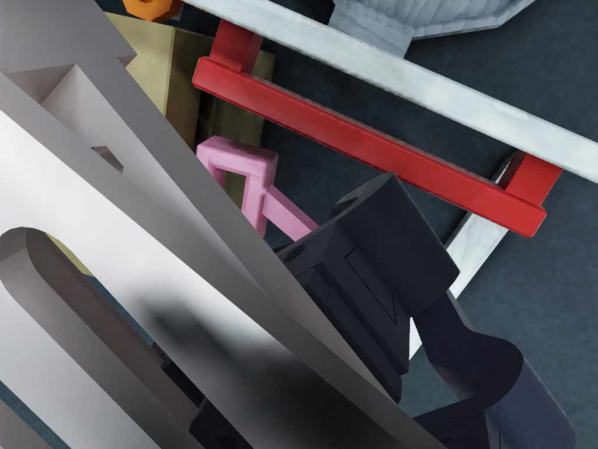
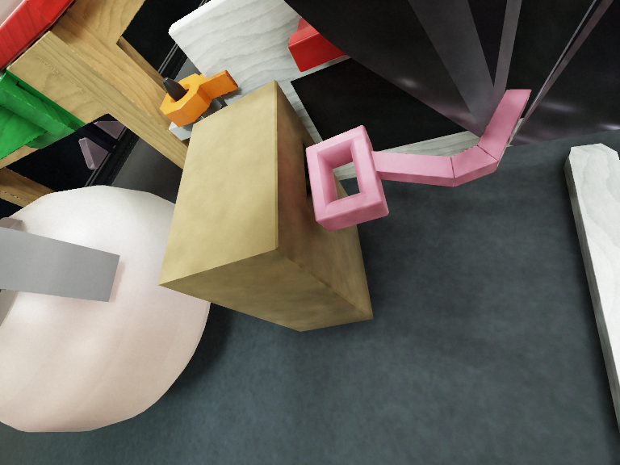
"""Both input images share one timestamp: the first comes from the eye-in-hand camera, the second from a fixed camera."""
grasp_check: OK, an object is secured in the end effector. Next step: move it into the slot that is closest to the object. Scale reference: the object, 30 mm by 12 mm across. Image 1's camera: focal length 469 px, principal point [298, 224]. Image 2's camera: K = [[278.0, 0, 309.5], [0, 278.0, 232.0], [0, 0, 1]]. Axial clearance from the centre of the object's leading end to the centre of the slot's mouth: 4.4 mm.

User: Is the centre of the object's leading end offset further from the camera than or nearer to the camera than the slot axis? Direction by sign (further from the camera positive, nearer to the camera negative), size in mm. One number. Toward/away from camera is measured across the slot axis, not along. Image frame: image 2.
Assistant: -14.7
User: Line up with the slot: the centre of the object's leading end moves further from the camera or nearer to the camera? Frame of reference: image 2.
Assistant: Further
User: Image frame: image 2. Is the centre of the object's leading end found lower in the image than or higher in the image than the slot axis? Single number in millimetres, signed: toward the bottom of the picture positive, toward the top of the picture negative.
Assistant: 4.8
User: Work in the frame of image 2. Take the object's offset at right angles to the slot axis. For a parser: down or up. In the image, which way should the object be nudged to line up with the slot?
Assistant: up
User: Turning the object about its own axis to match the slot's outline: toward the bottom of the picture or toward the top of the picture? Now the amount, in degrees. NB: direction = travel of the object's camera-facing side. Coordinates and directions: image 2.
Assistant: Up, 9.2°
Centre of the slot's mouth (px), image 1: [203, 136]
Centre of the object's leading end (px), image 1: [200, 184]
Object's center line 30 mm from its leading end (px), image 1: [291, 210]
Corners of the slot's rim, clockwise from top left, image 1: [201, 86], [218, 87], [205, 178], [188, 186]
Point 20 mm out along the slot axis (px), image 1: [262, 151]
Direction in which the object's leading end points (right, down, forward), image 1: [-0.95, -0.28, 0.14]
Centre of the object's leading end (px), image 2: [316, 190]
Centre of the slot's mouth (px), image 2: [311, 178]
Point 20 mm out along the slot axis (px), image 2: [358, 160]
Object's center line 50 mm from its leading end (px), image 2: [469, 136]
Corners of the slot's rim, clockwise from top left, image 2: [302, 141], [315, 160], [321, 216], [307, 199]
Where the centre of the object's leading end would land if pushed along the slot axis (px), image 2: [305, 194]
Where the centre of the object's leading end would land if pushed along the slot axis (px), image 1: [187, 180]
